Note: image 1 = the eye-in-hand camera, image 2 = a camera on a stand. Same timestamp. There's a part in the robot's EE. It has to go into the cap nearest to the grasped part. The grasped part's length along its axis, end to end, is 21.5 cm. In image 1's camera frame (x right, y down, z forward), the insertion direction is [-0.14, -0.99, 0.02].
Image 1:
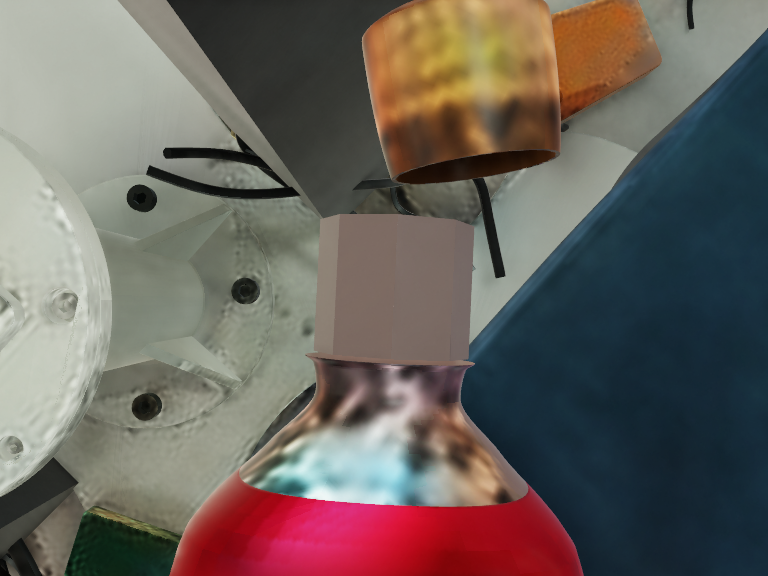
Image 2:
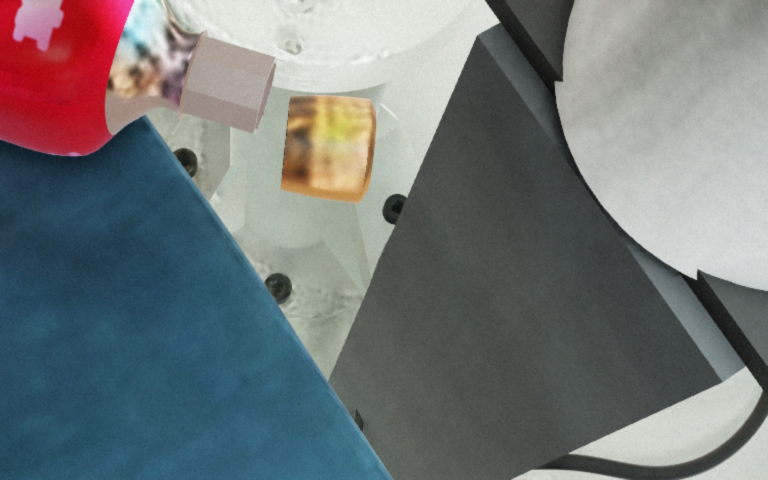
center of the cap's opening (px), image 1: (475,167)
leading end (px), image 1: (397,222)
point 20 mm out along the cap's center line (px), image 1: (492,289)
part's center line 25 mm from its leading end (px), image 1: (389,376)
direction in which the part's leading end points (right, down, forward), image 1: [0.05, -1.00, 0.02]
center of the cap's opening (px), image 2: (285,142)
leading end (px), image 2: (266,96)
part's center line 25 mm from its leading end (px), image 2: (184,71)
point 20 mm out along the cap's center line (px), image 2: (216,135)
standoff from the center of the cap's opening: 7 mm
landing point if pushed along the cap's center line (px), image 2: (289,99)
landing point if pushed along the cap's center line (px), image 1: (391,179)
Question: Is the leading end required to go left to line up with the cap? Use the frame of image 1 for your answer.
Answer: no
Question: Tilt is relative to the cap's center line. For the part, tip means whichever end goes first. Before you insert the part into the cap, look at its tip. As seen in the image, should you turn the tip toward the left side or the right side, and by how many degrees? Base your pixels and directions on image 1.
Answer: The left side, 11 degrees
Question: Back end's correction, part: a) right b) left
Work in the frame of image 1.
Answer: a
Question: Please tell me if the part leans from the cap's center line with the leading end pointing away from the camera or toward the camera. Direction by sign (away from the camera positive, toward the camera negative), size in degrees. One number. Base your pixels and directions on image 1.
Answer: 1
